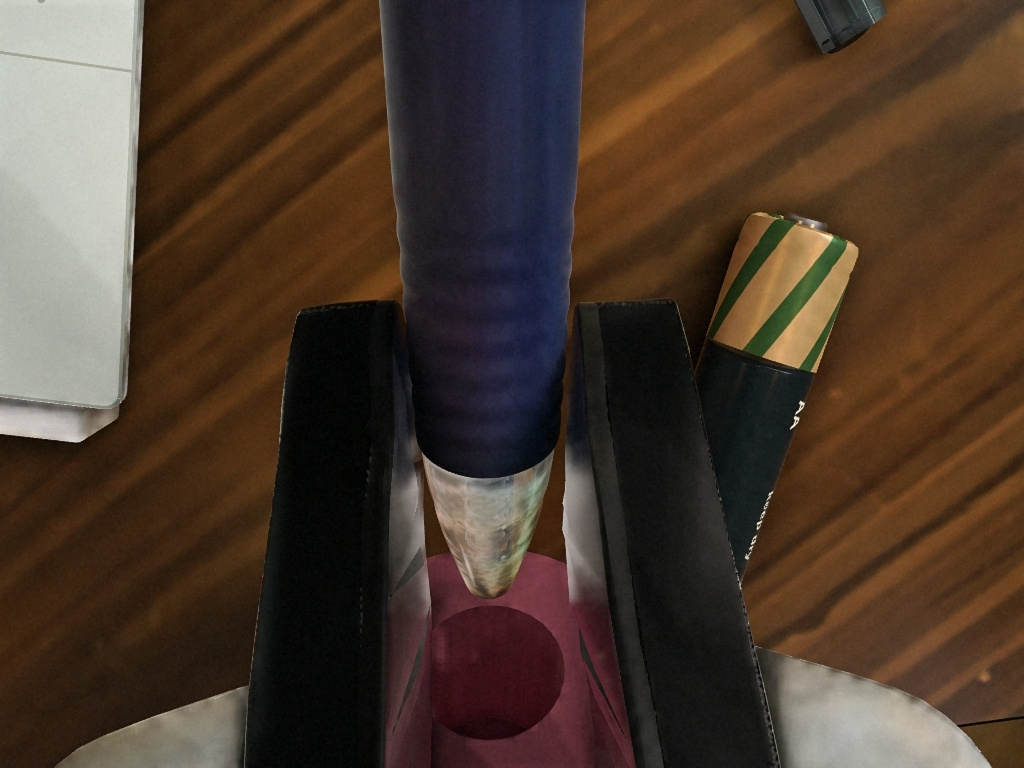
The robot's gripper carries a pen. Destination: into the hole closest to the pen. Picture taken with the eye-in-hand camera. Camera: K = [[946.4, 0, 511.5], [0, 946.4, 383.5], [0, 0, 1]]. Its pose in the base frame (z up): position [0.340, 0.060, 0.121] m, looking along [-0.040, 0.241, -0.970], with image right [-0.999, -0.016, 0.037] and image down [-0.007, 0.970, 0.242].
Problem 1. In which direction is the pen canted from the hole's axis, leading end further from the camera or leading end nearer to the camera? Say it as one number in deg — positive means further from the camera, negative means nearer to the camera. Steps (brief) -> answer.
If it were straight, the pen would be seen about 41° from end-on
It's seen about 37° from end-on
Its rear end leans 41 - 37 = 4° nearer to the camera, so its leading end points further from the camera
So: +4

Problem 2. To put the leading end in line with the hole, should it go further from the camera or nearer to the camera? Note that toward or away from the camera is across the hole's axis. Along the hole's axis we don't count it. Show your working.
Leading end at [489, 582], hole at [490, 668]
Gap along the axis ≈ 2.6 mm
Pushed straight in, it lands at [489, 602]
Its miss has a component of 65.8 px further from the camera
Scale that way ≈ 9.5 px/mm
Offset = 65.8 / 9.5 = 6.9 mm
So: nearer

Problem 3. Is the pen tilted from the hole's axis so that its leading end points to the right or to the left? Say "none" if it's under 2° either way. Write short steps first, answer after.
Leading end at [489, 582]
30 mm back along its center line: [486, 303]
If it were straight, that would be at [496, 285]
The difference has a component of 9.7 px to the left
At about 14.94 px/mm, that's 9.7 / 14.94 = 0.6 mm
Its rear end leans asin(0.6 / 30) = 1° that way, so its leading end points to the right
So: none

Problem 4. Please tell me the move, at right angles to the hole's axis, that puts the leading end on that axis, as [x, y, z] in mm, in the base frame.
[0.0, 2.7, 6.4]

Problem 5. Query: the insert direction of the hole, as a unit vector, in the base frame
[0.00, 0.92, -0.39]
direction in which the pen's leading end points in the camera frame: [-0.01, 0.75, 0.66]
